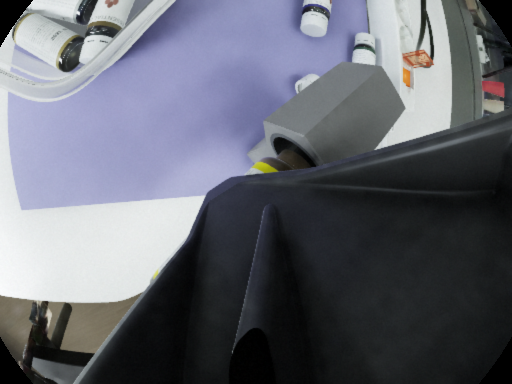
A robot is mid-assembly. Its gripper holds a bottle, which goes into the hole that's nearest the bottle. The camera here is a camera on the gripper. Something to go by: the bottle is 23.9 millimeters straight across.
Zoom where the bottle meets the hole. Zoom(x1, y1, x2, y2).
zoom(260, 100, 380, 220)
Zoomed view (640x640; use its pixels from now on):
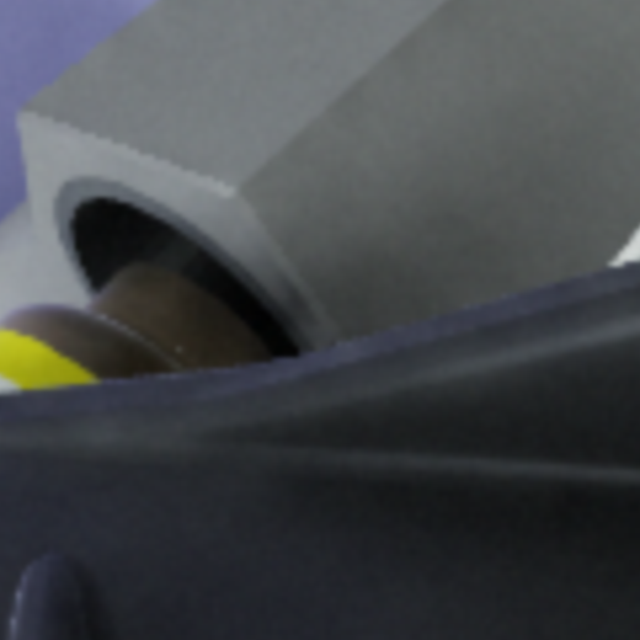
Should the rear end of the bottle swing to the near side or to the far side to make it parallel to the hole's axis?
Far side
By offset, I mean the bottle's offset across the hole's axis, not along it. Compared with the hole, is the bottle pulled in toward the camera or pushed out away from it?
Pulled in
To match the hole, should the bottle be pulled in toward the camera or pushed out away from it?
Pushed out
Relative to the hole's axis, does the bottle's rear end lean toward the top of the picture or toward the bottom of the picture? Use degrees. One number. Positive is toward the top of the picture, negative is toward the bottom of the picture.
-4
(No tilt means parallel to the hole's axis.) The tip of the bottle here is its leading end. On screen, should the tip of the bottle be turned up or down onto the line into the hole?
down
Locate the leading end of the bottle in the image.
(200, 347)
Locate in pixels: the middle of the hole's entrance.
(201, 344)
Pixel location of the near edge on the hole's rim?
(253, 293)
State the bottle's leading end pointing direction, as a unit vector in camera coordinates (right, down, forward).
[0.67, -0.72, 0.17]
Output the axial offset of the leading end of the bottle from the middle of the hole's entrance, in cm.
0.24 cm
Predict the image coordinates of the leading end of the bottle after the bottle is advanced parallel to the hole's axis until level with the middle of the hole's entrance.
(223, 325)
